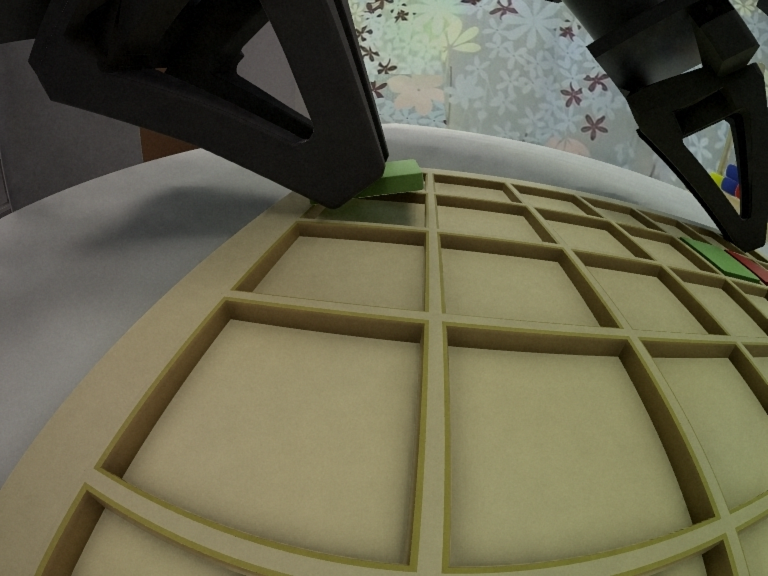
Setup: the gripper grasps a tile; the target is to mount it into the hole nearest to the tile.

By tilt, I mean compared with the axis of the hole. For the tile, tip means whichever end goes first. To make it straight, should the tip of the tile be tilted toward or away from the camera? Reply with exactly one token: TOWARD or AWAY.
AWAY

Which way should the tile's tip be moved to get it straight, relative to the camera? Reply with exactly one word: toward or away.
away

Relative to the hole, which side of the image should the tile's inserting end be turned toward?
Left

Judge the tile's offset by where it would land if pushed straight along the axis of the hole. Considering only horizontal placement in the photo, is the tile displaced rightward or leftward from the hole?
It's displaced leftward.

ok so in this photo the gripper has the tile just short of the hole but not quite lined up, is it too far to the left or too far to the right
too far to the left

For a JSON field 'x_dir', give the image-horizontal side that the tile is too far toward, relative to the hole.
left

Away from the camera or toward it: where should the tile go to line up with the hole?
Toward it

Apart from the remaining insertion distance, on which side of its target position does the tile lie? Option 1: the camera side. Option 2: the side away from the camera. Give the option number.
2
